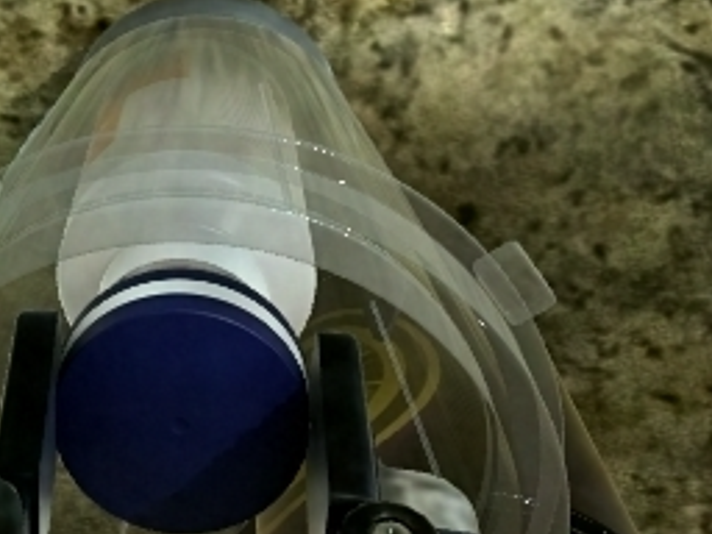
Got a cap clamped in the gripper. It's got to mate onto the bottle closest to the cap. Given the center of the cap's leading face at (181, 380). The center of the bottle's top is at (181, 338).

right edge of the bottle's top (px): (272, 345)
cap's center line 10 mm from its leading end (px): (180, 414)
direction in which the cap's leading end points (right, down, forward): [0.08, -0.29, 0.95]
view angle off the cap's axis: 30°
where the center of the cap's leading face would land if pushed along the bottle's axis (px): (184, 328)
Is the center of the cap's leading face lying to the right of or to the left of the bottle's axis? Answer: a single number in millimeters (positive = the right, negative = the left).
0.5
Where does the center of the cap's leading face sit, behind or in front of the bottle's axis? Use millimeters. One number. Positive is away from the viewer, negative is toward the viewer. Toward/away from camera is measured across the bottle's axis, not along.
-2.2
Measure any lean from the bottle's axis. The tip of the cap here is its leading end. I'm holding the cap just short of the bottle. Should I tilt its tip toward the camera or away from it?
Toward the camera.
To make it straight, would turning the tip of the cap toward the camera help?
Yes
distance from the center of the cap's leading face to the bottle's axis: 2.3 mm
